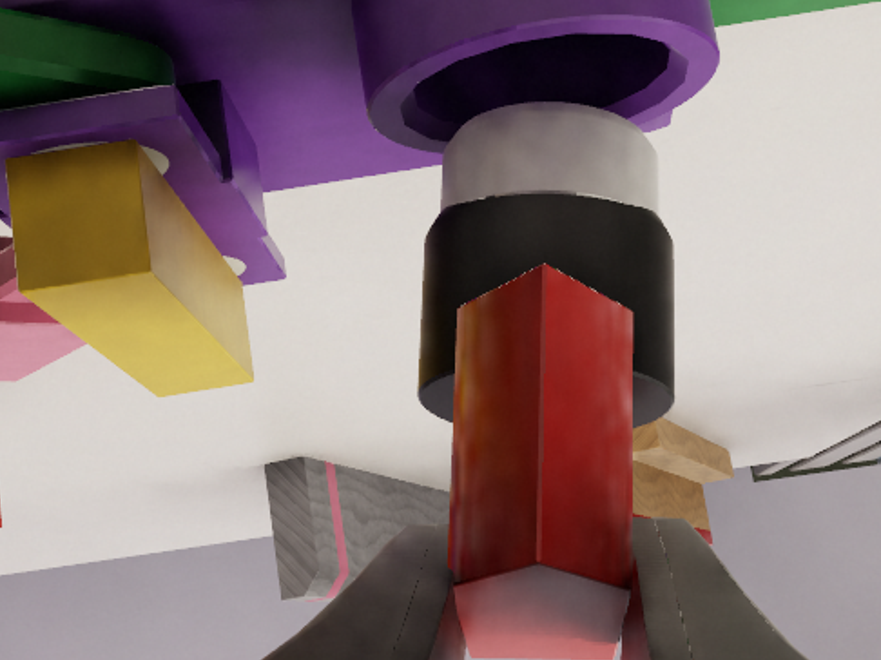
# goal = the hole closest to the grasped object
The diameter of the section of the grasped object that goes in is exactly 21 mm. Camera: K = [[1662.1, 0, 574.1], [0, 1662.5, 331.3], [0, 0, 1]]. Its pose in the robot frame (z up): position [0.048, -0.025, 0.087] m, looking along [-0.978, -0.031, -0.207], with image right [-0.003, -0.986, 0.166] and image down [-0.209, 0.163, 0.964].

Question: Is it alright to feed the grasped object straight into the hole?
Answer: Not yet. Tilt the grasped object's rear end 10° right and 8° to the far side, pivoting on its leading end. Shift the grasped object 4.4 mm to the near side. Then slide it straight in.
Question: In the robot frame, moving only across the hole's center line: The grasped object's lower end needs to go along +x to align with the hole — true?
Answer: yes
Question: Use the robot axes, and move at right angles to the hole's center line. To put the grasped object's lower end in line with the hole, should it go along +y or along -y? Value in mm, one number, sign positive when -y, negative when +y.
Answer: 0.1
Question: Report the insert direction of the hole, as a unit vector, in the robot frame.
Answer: [0.00, 0.00, -1.00]
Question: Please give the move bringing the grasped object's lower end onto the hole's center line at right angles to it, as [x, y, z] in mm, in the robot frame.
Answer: [4.4, -0.1, 0.0]
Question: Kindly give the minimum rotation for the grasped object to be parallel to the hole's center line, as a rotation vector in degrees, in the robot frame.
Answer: [10, -7, 0]
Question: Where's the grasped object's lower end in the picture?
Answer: (551, 144)
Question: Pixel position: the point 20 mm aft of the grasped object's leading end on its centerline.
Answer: (547, 338)
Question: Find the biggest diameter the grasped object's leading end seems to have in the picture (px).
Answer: 209 px
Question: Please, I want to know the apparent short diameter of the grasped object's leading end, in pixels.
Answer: 92 px
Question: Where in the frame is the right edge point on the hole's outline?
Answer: (683, 69)
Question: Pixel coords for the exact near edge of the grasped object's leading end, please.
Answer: (545, 95)
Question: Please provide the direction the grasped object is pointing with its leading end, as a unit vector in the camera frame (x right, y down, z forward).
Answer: [0.01, -0.94, 0.33]
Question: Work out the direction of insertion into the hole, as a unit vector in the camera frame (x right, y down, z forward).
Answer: [-0.17, -0.96, 0.21]
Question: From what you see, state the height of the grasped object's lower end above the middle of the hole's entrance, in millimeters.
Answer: 3.6 mm
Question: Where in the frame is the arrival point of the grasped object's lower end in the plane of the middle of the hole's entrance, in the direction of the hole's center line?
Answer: (545, 109)
